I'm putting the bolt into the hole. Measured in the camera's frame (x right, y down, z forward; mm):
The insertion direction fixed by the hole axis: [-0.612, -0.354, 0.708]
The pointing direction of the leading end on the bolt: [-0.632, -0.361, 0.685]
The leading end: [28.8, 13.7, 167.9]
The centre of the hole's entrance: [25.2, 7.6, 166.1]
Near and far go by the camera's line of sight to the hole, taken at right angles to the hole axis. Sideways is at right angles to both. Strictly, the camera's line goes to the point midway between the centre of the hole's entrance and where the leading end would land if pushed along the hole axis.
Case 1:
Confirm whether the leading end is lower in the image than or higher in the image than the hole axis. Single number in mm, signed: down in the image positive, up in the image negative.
+3.6
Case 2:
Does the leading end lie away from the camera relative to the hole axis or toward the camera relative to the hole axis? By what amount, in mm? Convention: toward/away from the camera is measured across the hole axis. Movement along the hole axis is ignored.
away, 5.5 mm
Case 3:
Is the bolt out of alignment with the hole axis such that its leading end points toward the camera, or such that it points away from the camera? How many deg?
toward, 2°
